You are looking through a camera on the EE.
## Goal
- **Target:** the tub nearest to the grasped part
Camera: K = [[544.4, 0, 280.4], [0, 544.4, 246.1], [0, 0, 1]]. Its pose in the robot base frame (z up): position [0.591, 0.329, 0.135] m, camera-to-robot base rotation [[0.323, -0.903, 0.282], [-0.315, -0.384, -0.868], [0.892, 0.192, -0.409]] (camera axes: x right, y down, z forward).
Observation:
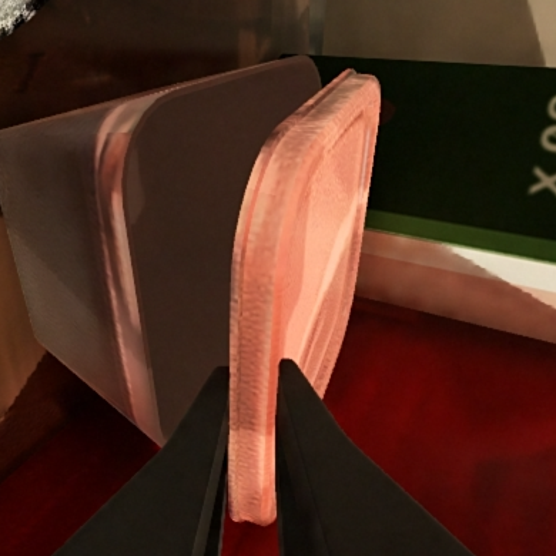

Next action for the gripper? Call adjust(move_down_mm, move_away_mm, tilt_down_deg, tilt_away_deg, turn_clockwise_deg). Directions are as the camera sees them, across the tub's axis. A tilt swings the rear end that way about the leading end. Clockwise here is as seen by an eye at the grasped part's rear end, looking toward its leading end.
adjust(-6.8, -4.2, 1, -10, 1)
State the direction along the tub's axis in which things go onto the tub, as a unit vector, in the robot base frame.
[0.00, 0.00, -1.00]
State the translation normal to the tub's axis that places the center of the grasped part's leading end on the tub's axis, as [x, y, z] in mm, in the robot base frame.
[5.3, 5.9, 0.0]
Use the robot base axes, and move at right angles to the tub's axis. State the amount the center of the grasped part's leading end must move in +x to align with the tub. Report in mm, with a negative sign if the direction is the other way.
5
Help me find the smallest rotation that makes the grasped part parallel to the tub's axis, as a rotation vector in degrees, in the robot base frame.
[-9, -4, 0]
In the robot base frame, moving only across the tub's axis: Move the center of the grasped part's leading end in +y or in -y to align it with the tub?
+y
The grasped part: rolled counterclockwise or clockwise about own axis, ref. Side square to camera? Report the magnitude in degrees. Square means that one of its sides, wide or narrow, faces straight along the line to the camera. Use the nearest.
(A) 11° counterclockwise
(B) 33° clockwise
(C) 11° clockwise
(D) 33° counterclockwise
D
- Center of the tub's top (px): (253, 241)
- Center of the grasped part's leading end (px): (302, 276)
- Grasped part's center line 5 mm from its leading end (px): (319, 280)
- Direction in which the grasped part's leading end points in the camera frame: [-0.95, -0.19, 0.25]
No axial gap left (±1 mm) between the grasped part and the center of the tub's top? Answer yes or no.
No
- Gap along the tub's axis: 16 mm
